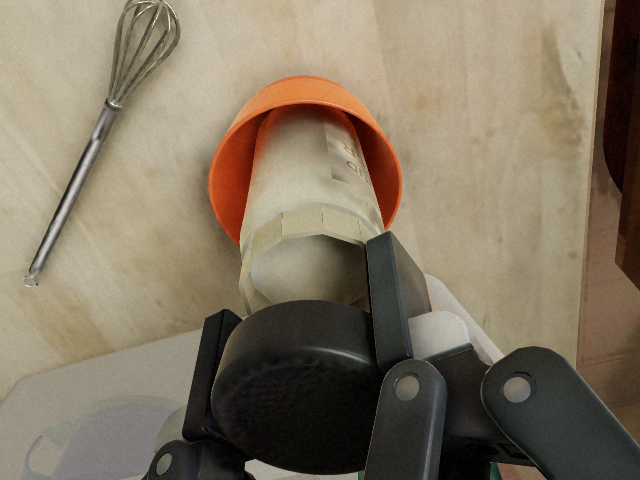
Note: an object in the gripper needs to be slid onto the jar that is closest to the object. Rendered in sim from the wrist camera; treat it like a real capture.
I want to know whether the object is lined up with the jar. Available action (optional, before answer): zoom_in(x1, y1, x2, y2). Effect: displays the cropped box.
zoom_in(150, 180, 430, 460)
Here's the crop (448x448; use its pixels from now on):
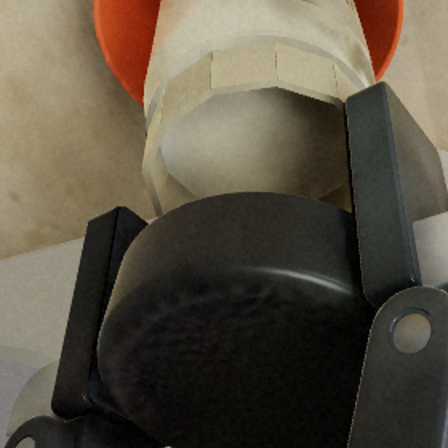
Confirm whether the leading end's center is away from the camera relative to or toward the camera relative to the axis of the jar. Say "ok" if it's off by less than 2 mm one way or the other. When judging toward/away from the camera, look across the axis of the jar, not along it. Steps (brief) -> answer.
Leading end at [268, 301], jar at [263, 178]
Gap along the axis ≈ 22.5 mm
Pushed straight on, it lands at [265, 204]
Its miss has a component of 25.4 px away from the camera
Scale that way ≈ 4.08 px/mm
Offset = 25.4 / 4.08 = 6.2 mm
=> away
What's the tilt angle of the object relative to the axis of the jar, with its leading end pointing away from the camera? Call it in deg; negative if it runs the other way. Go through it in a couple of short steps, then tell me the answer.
Leading end at [268, 301]
10 mm back along its center line: [263, 355]
If it were straight, that would be at [271, 354]
The difference has a component of 0.5 px away from the camera
At about 4.13 px/mm, that's 0.5 / 4.13 = 0.1 mm
Its tail end leans asin(0.1 / 10) = 1° that way, so its leading end points toward the camera
=> -1
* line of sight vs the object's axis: 51 degrees
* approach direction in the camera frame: [-0.03, -0.58, 0.81]
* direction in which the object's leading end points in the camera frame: [0.07, -0.59, 0.80]
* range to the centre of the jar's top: 13.8 cm
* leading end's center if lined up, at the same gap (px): [267, 275]
